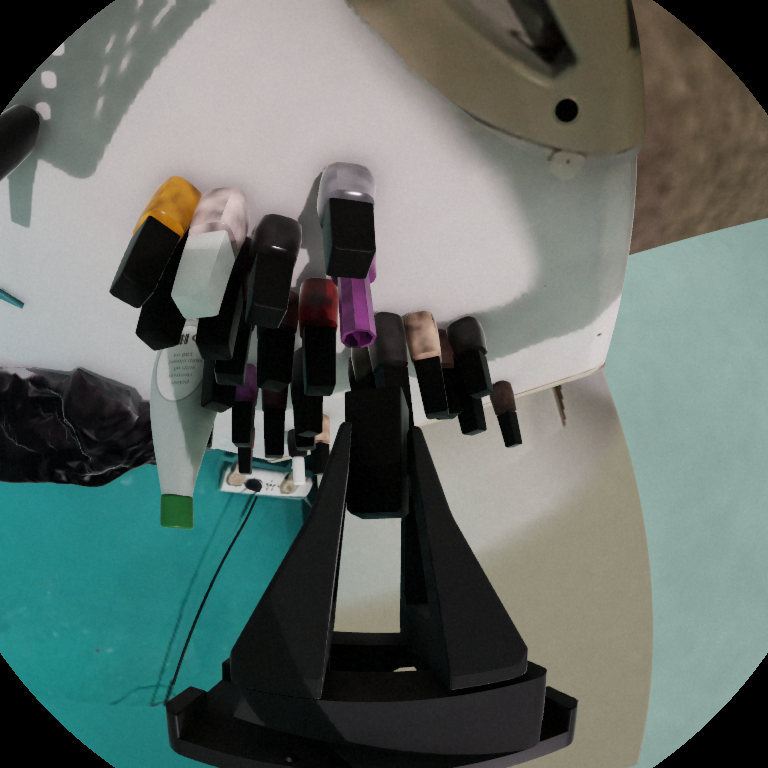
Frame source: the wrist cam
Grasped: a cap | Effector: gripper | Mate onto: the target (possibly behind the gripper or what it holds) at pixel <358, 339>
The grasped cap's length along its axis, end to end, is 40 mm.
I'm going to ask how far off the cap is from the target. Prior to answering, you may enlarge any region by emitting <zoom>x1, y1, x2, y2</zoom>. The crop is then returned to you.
<zoom>200, 210, 540, 550</zoom>
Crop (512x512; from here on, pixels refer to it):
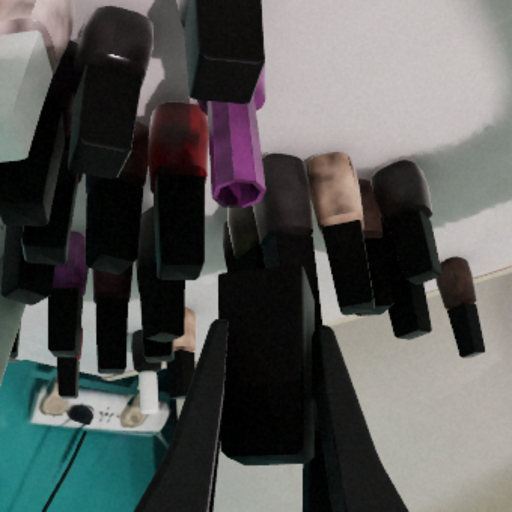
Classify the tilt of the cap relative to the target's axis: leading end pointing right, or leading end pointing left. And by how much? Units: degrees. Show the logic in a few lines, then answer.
Leading end at (268, 289)
30 mm back along its center line: (269, 414)
If it were straight, that would be at (283, 416)
The difference has a component of 14.2 px left
At about 4.67 px/mm, that's 14.2 / 4.67 = 3.0 mm
Its rear end leans asin(3.0 / 30) = 6° that way, so its leading end points right
Answer: 6° right
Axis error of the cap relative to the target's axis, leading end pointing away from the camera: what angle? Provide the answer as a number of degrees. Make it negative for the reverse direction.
7
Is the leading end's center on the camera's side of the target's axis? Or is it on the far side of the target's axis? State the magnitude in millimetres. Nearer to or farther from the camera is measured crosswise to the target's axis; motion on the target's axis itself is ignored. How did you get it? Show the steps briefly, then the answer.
Leading end at (268, 289), target at (238, 194)
Gap along the axis ≈ 31.6 mm
Pushed straight on, it lands at (255, 179)
Its miss has a component of 13.2 px towards the camera
Scale that way ≈ 2.04 px/mm
Offset = 13.2 / 2.04 = 6.5 mm
Answer: 6.5 mm to the camera's side
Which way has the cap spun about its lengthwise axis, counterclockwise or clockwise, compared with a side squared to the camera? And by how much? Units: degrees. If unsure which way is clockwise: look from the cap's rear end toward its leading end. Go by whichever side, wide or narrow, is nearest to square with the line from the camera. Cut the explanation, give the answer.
13° counterclockwise
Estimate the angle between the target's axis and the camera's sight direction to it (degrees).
57
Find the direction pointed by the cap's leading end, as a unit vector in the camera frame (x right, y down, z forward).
[-0.01, -0.85, 0.52]
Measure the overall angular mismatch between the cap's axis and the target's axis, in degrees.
9
